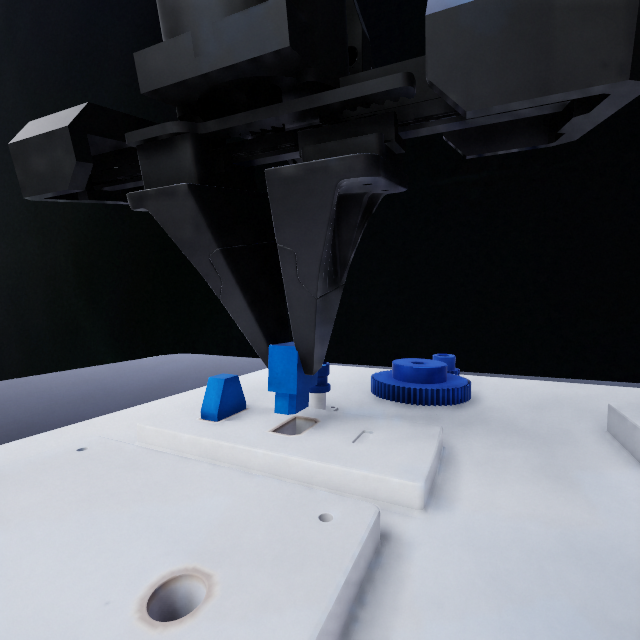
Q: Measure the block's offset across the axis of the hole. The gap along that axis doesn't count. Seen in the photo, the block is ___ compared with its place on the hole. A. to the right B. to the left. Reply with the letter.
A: B

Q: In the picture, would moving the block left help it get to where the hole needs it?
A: No

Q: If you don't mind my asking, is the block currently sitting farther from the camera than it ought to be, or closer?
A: closer

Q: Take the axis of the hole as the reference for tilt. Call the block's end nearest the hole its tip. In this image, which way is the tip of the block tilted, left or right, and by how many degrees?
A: Left, 1.8 degrees

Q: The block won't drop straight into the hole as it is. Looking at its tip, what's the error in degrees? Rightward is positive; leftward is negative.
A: -1.8°
